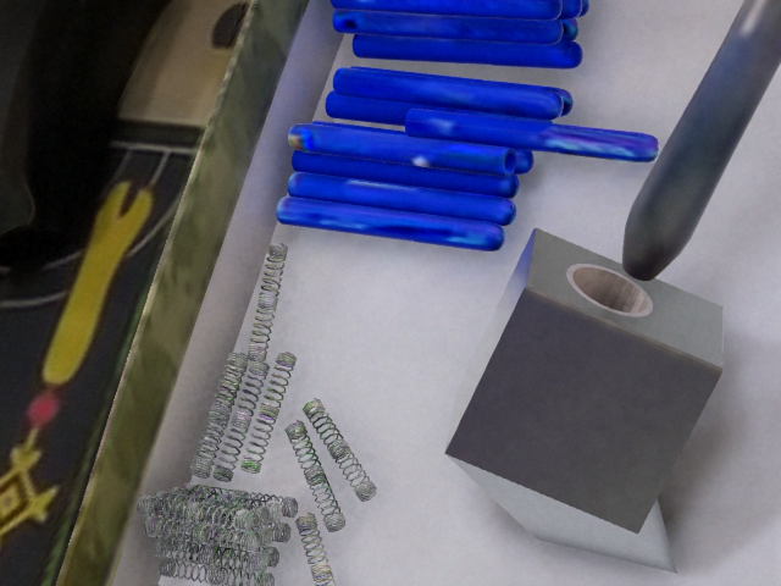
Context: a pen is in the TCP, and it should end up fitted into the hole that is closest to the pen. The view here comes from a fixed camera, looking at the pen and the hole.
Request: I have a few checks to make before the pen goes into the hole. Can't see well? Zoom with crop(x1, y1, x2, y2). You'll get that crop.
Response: crop(461, 10, 781, 330)
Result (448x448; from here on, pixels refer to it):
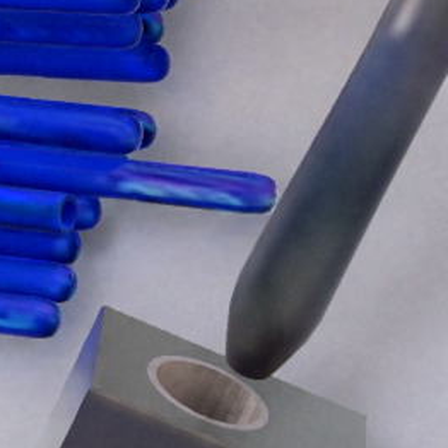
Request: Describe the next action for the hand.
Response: Move the pen 3.1 mm left and 4.3 mm to the near side. Then slide it straight in.
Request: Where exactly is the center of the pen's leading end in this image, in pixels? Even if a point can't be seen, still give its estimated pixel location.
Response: (244, 370)
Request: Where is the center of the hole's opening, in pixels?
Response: (208, 392)
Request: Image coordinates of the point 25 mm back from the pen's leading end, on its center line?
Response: (321, 219)
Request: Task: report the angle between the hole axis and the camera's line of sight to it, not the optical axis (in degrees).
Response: 67.1 degrees
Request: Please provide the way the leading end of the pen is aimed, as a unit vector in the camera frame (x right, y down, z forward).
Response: [-0.38, 0.81, 0.45]
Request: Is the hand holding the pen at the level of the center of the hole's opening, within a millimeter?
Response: No
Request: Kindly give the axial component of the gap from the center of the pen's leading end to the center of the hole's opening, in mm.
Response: 3.5 mm
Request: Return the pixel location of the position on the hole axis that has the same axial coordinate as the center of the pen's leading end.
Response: (219, 370)
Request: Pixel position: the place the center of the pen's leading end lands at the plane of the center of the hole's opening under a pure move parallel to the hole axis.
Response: (234, 391)
